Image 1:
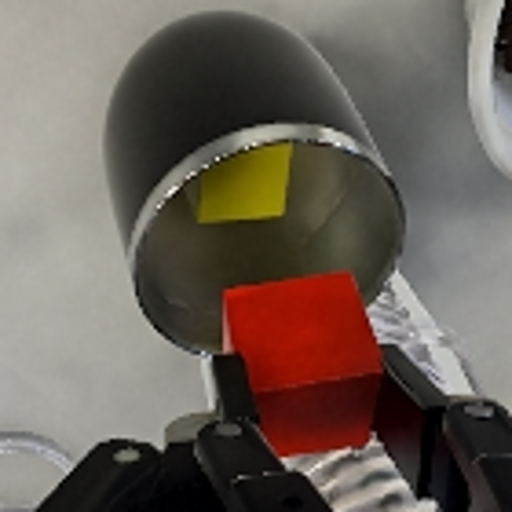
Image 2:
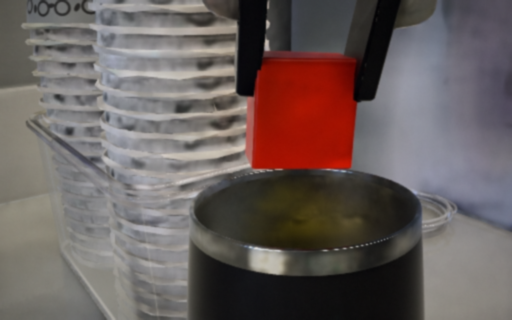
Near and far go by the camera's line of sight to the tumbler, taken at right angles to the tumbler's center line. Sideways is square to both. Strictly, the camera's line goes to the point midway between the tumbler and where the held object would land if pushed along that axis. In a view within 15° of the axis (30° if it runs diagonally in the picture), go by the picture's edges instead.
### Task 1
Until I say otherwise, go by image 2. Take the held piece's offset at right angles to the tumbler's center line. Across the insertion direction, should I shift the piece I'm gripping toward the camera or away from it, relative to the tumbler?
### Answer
I should shift it toward the camera.
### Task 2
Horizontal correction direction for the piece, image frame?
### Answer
right
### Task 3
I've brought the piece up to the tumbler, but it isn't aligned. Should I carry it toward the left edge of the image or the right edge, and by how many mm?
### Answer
The right edge, 2.7 mm
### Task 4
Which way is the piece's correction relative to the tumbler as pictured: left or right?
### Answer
Right
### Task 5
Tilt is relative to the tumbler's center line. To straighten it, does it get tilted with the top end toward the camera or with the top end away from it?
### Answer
Top toward
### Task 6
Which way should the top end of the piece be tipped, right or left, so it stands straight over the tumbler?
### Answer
It should be tipped left.
